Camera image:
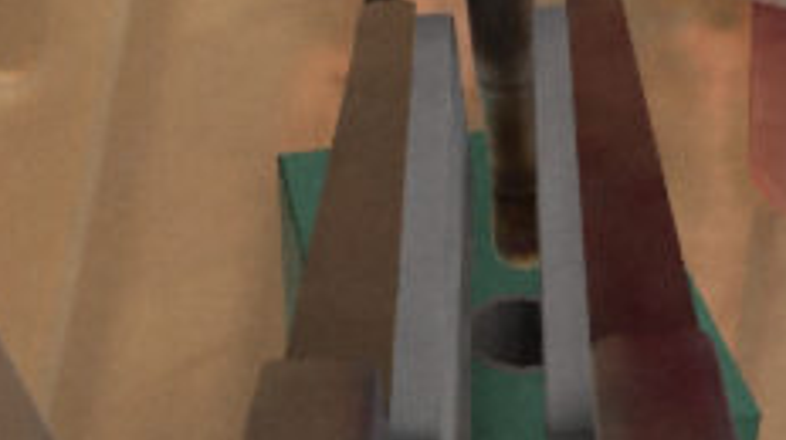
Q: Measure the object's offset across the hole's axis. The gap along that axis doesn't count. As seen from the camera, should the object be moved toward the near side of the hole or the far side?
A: far
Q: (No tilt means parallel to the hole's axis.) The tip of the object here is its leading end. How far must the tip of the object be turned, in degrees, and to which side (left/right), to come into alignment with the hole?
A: 6 degrees, left
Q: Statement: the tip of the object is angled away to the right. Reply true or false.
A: true
